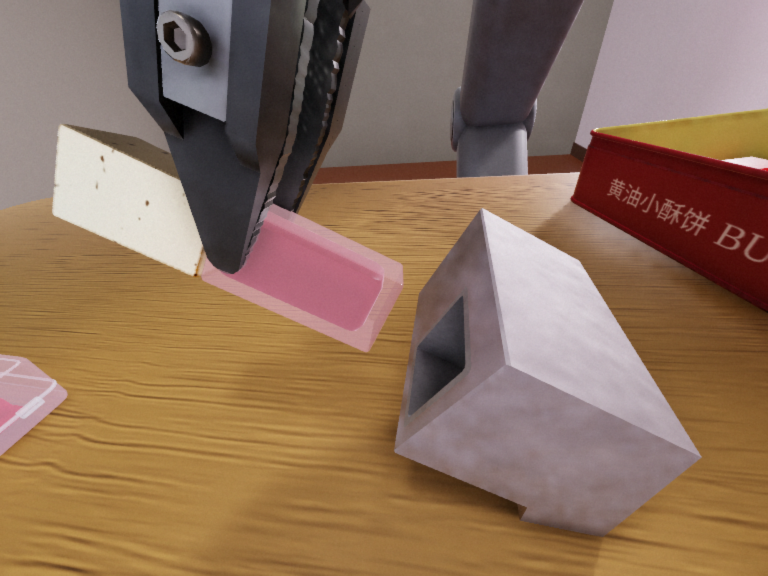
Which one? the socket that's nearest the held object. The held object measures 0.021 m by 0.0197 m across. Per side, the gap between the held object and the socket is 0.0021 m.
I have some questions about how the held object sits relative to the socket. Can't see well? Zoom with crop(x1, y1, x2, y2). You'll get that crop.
crop(60, 0, 500, 440)
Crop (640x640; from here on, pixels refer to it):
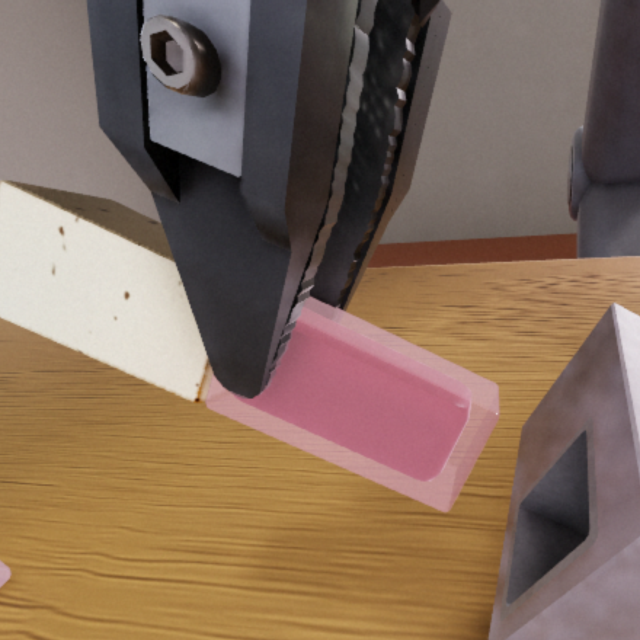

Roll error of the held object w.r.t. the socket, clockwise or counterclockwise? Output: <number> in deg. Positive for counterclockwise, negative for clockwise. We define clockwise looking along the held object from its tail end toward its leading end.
20.0

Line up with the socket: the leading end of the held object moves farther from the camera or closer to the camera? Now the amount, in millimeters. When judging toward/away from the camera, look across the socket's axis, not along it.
closer, 7 mm

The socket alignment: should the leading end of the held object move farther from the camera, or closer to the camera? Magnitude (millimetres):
closer, 7 mm

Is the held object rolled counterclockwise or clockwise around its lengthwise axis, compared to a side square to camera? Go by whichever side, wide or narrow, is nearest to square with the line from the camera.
clockwise

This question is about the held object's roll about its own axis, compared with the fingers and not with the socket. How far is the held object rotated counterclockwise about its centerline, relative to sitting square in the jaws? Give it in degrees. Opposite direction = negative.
13.2

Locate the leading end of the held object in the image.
(476, 445)

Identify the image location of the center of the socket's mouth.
(546, 516)

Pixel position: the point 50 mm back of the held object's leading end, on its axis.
(224, 329)

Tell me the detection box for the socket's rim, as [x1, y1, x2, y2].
[505, 427, 590, 609]

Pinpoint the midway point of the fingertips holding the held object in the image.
(278, 373)

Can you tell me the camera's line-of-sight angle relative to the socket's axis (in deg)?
68.9°

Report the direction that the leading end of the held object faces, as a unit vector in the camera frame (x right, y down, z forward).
[0.90, 0.42, 0.10]

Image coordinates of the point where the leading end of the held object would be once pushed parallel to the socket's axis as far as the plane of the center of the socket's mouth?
(548, 480)
